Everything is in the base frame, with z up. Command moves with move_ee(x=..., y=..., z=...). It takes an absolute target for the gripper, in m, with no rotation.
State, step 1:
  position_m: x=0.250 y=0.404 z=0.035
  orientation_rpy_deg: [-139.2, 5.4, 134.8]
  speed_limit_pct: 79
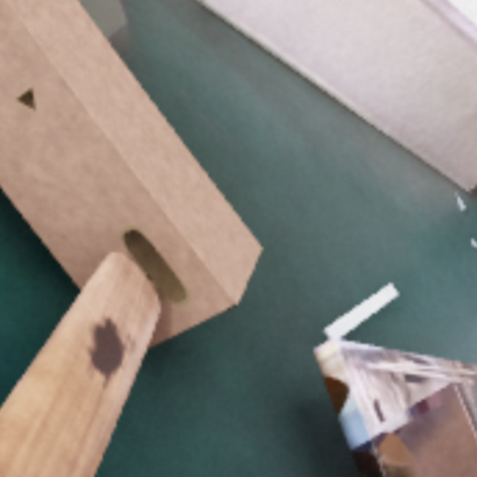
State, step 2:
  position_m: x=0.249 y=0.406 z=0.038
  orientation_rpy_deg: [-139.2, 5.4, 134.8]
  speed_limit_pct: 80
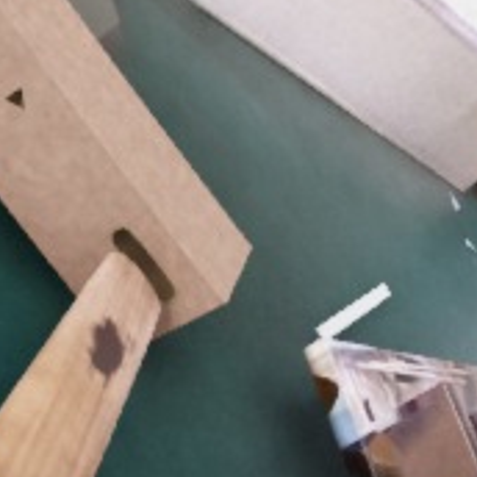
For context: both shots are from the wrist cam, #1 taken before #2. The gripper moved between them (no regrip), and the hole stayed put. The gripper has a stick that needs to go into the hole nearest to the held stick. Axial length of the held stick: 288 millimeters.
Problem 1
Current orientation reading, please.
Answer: [-139.2, 5.4, 134.8]
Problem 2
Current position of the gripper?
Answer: x=0.249 y=0.406 z=0.038
